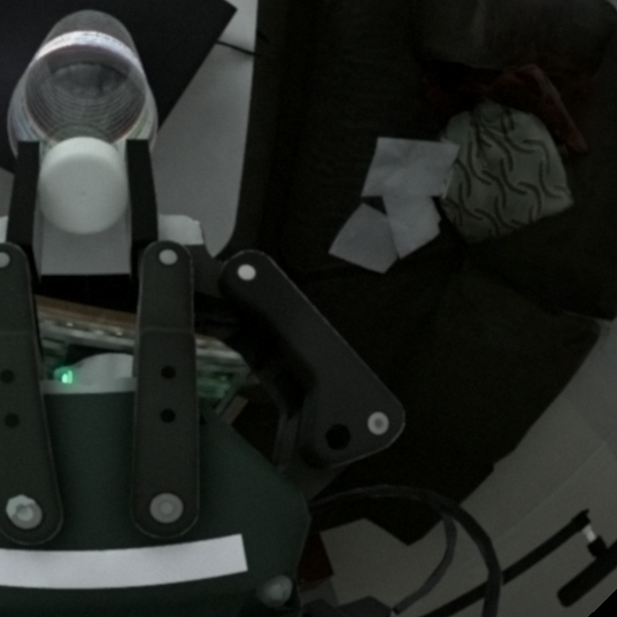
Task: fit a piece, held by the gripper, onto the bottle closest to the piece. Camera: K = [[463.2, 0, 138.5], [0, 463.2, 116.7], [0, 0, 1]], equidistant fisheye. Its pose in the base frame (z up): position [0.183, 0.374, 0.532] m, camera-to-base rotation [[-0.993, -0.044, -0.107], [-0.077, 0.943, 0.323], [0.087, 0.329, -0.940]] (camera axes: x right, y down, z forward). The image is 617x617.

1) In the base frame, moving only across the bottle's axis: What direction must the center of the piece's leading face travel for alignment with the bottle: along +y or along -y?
+y

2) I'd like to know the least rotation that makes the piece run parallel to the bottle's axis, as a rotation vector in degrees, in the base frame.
[-2, 1, 0]

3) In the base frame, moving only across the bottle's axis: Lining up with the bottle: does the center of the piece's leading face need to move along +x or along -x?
+x

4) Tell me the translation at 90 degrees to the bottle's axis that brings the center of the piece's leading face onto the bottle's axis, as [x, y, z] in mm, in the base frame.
[2.1, 1.6, 0.0]

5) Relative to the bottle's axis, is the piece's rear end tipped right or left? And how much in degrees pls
0°

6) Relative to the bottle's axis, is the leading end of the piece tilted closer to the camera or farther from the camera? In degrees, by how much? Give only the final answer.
farther, 2°

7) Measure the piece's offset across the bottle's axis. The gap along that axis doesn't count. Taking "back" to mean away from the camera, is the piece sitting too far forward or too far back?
too far forward

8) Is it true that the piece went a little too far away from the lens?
No
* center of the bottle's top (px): [78, 160]
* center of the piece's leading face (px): [83, 179]
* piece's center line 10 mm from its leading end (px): [83, 194]
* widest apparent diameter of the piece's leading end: 90 px
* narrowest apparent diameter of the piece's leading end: 81 px
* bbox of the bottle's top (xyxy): [38, 121, 119, 196]
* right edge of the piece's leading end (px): [128, 182]
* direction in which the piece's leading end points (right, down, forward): [-0.10, -0.30, 0.95]

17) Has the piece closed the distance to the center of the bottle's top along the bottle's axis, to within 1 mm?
no
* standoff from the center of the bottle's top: 17.4 mm
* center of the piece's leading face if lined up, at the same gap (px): [76, 184]
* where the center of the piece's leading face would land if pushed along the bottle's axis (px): [84, 156]
